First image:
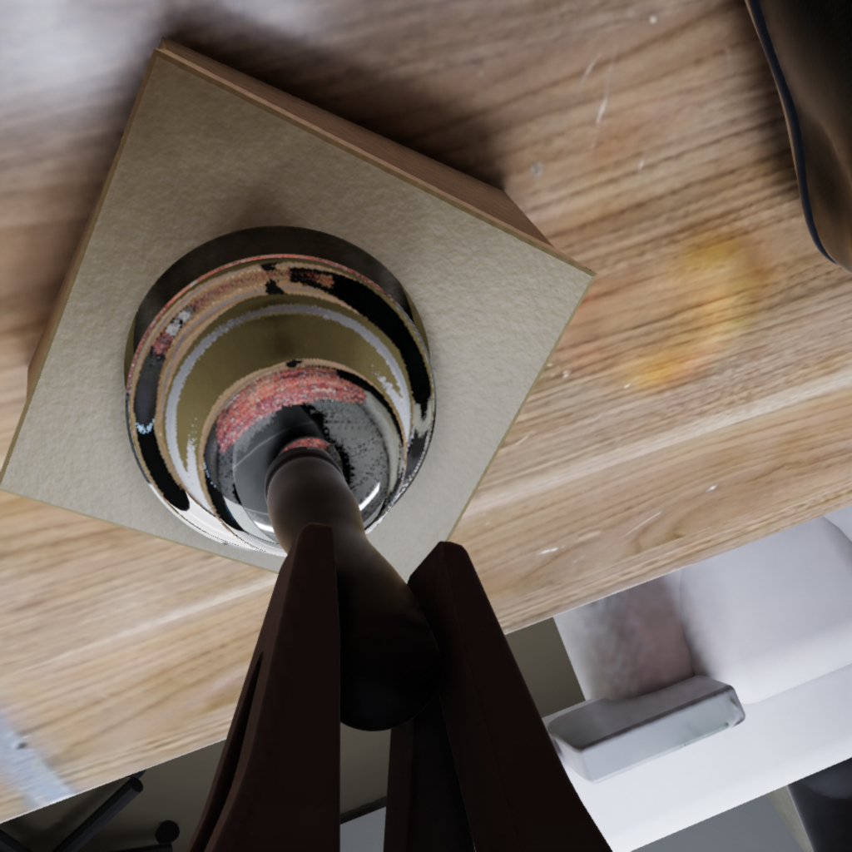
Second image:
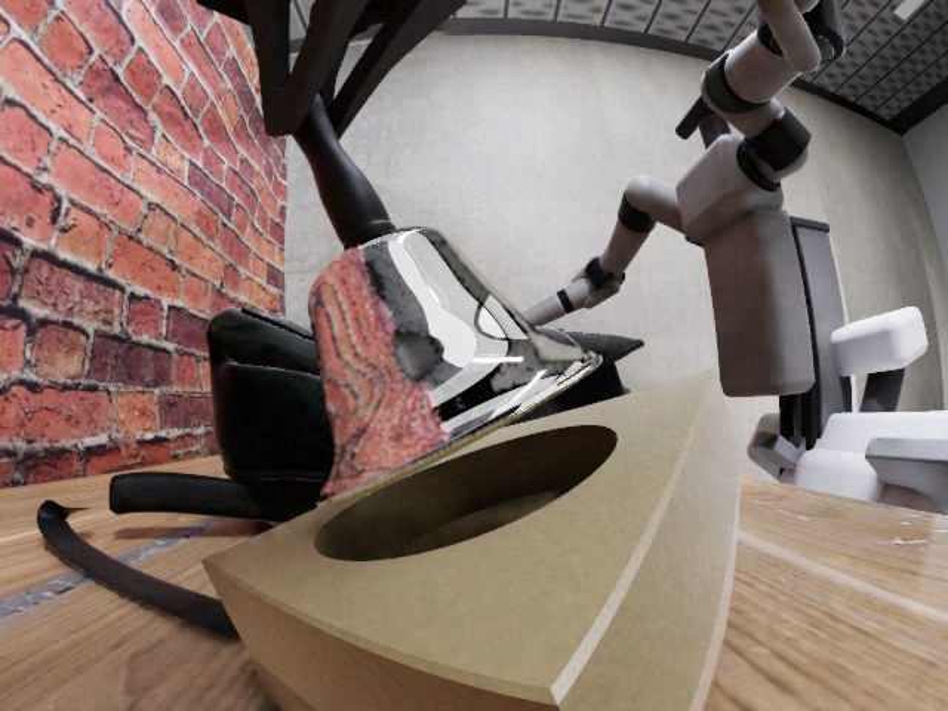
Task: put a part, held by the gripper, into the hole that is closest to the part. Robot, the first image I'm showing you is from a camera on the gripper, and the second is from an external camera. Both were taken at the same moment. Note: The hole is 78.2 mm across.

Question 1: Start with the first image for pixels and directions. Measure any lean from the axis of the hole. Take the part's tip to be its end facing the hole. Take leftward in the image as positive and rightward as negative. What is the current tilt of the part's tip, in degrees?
3°
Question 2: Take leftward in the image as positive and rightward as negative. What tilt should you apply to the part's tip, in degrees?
-3°
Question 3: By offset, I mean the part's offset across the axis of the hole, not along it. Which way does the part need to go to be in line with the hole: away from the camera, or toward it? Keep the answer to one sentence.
It needs to go toward the camera.
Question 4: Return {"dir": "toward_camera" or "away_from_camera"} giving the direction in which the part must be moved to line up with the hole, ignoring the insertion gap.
{"dir": "toward_camera"}
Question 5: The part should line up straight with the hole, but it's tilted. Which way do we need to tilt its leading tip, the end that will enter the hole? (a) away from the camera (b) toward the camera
b
